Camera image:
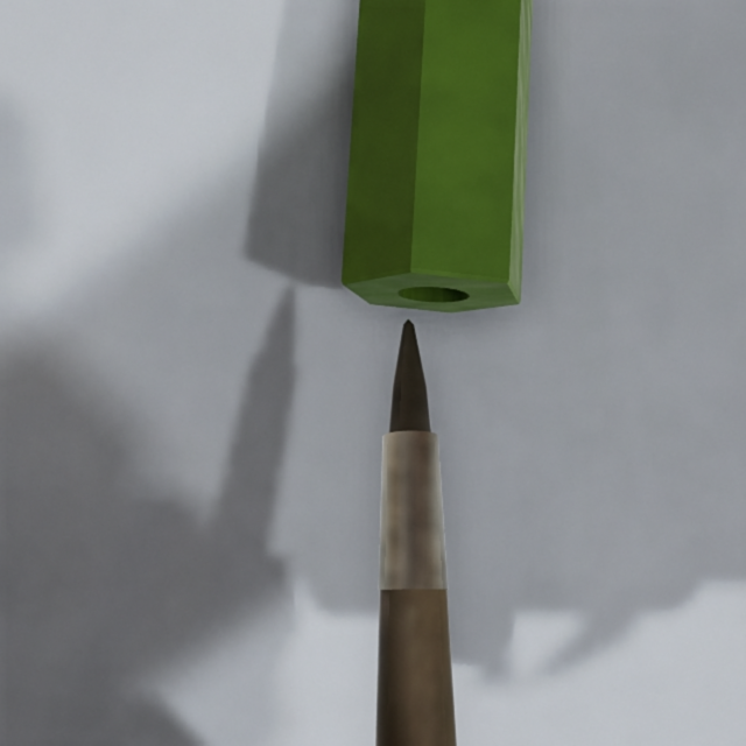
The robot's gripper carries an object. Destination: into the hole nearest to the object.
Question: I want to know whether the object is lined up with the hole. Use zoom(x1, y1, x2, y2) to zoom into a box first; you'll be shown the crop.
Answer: zoom(290, 170, 620, 500)
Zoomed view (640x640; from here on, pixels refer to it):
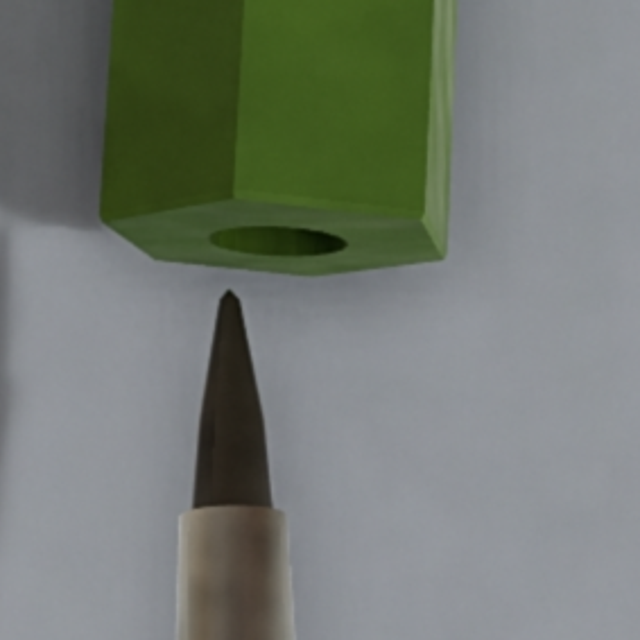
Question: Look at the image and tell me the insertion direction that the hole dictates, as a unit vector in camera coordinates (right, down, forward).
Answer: [0.06, -0.99, 0.11]
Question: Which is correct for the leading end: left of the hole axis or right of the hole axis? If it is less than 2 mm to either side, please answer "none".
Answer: left
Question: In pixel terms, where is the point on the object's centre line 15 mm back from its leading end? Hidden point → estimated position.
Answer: (232, 490)
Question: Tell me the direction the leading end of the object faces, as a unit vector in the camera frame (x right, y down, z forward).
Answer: [-0.01, -0.96, 0.27]
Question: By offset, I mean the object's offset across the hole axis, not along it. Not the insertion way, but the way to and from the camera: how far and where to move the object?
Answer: 3.5 mm farther from the camera
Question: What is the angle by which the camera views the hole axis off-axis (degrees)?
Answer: 77.8
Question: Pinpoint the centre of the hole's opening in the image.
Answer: (277, 242)
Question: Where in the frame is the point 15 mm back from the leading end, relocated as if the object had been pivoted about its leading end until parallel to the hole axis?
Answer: (217, 494)
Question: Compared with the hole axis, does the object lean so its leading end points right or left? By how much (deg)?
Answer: 4.1° left
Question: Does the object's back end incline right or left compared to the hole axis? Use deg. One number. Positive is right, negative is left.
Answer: 4.1
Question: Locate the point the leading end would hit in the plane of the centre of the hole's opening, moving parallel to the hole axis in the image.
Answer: (232, 229)
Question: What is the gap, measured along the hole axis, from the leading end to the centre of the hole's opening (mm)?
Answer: 4.3
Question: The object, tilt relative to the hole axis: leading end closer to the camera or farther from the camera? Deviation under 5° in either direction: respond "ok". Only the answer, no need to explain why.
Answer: farther
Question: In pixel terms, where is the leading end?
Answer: (228, 287)
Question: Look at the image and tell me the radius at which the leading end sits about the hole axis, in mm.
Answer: 4.9
